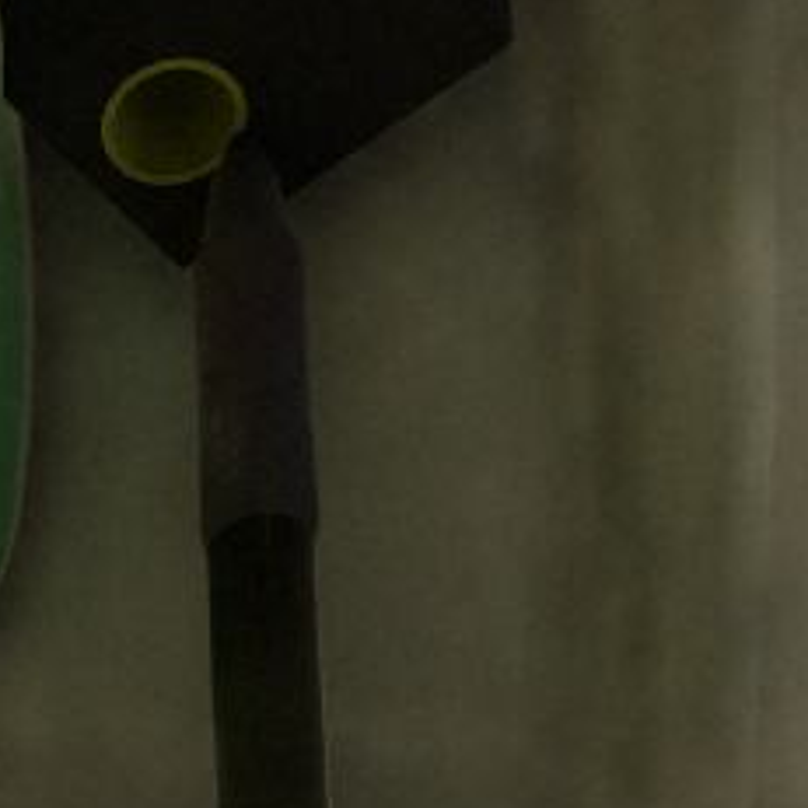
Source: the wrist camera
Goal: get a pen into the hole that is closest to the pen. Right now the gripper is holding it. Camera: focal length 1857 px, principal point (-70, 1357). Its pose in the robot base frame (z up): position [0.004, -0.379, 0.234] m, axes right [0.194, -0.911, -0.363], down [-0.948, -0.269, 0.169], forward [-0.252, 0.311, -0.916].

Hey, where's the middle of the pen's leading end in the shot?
(242, 141)
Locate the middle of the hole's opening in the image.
(173, 123)
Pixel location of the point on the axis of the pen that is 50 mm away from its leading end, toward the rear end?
(261, 569)
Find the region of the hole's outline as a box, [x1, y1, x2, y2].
[112, 69, 235, 175]
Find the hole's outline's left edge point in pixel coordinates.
(111, 134)
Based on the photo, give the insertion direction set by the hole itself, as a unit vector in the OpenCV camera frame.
[-0.01, -0.97, 0.23]
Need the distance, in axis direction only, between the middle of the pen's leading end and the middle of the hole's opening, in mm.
1.8 mm
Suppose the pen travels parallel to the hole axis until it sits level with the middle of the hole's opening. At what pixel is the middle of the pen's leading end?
(241, 126)
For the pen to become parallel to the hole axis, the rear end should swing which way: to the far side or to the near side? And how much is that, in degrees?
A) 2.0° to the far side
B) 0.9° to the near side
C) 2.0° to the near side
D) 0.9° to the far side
A
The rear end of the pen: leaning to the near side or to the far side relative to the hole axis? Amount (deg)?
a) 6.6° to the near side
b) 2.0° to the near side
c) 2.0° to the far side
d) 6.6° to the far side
b
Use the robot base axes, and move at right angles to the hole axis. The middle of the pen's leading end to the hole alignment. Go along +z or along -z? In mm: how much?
+z, 2.9 mm
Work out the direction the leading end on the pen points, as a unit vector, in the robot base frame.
[0.85, 0.33, -0.40]
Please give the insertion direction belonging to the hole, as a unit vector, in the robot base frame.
[0.87, 0.34, -0.37]
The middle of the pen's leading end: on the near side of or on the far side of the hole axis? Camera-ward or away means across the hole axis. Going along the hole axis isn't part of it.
far side
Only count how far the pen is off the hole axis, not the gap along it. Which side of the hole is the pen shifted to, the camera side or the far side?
The far side, 1.7 mm.
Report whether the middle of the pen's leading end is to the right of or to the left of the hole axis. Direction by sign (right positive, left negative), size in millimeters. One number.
+6.6
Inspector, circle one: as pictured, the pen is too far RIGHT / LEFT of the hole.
Right
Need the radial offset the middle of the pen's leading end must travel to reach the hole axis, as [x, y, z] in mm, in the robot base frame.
[-1.2, 6.1, 2.9]
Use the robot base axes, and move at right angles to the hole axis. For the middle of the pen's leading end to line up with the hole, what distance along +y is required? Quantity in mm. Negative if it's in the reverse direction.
+6.1
